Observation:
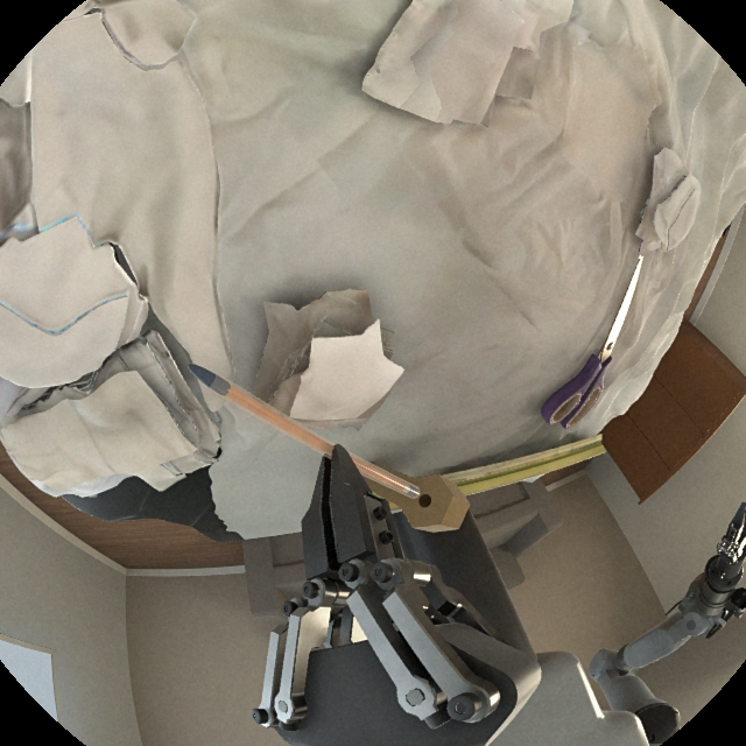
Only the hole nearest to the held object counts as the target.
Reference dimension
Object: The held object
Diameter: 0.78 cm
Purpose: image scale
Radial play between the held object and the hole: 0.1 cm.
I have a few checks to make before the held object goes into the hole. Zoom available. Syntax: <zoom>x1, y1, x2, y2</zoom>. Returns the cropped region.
<zoom>370, 440, 490, 560</zoom>
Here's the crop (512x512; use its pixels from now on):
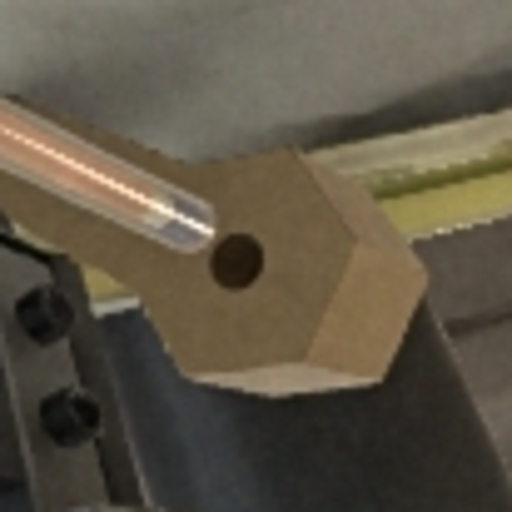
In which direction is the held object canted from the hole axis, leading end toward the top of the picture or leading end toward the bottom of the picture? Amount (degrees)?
down, 2°
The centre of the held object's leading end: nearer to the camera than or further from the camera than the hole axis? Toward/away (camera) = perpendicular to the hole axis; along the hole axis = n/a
nearer
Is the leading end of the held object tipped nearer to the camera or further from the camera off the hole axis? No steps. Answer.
nearer
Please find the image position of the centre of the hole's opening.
x=236, y=261
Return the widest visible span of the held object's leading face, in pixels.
55 px
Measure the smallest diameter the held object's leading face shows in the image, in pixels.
42 px
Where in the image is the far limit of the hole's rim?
x=212, y=252
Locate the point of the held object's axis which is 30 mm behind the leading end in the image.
x=61, y=163
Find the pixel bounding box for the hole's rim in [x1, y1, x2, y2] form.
[209, 232, 264, 291]
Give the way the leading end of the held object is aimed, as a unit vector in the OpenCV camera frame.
[0.65, 0.52, 0.55]
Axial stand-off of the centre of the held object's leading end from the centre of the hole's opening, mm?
33.1 mm
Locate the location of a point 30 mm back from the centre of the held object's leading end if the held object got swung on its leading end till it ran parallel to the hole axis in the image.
x=82, y=180
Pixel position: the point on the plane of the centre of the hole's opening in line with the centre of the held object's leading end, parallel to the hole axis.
x=291, y=266
